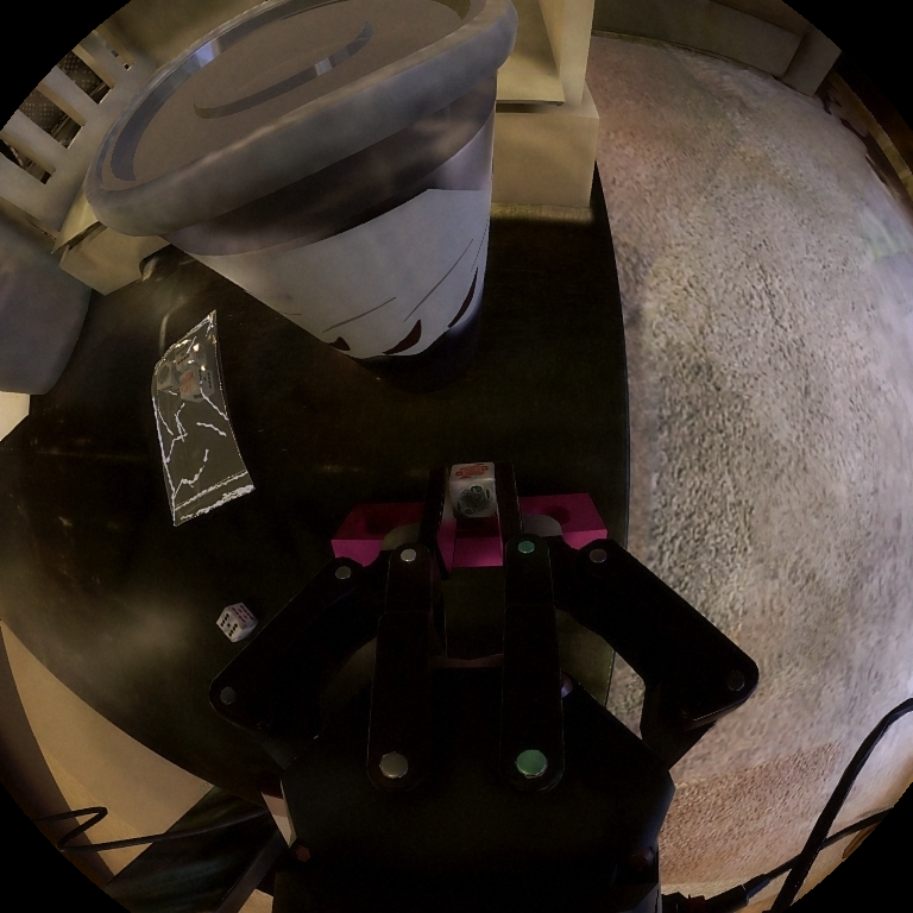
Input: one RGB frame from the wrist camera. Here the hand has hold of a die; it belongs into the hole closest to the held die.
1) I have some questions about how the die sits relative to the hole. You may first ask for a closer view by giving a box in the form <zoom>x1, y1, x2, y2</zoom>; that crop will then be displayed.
<zoom>410, 420, 570, 580</zoom>
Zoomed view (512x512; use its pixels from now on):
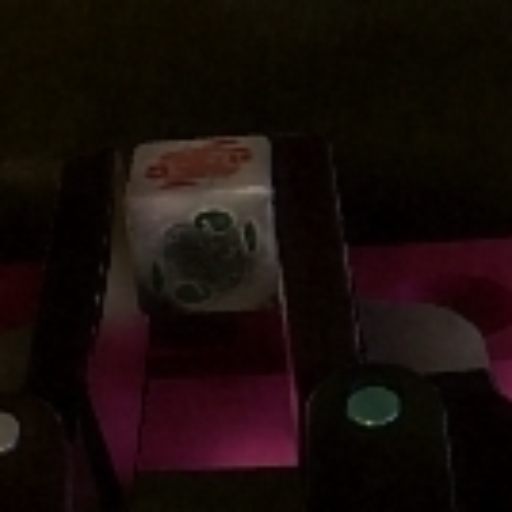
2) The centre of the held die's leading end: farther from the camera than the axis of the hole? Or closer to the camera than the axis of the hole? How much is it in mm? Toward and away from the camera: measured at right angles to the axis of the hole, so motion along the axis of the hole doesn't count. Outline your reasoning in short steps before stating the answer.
Leading end at x=212, y=281, hole at x=167, y=320
Gap along the axis ≈ 8.5 mm
Pushed straight in, it lands at x=217, y=343
Its miss has a component of 27.1 px closer to the camera
Scale that way ≈ 4.0 px/mm
Offset = 27.1 / 4.0 = 6.8 mm
Final answer: Closer, 6.8 mm
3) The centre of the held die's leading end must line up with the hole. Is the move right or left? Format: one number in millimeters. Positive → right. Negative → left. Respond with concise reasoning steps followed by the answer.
Leading end at x=212, y=281, hole at x=167, y=320
Gap along the axis ≈ 8.5 mm
Pushed straight in, it lands at x=217, y=343
Its miss has a component of 47.5 px right
Scale that way ≈ 8.19 px/mm
Offset = 47.5 / 8.19 = 5.8 mm
Final answer: -5.8
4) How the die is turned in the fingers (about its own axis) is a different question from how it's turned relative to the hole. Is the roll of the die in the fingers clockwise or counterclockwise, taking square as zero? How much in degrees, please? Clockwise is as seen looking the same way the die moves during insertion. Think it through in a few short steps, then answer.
Across its leading end, its midline runs from x=144, y=285 to x=280, y=277
Square in the fingers, that would run from x=144, y=286 to x=280, y=277
So it's rolled about 1° clockwise
Final answer: Clockwise, 1°
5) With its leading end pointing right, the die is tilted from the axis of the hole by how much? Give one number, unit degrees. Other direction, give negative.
1
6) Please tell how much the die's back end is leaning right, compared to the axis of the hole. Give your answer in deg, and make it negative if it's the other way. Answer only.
-1
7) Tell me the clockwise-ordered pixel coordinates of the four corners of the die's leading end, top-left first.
x=149, y=253, x=279, y=245, x=282, y=312, x=138, y=321
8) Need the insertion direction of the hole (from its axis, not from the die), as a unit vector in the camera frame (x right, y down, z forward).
[0.09, 0.94, 0.33]
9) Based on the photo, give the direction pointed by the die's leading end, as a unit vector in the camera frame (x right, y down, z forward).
[0.11, 0.92, 0.36]
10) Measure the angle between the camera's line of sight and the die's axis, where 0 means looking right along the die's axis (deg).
61°
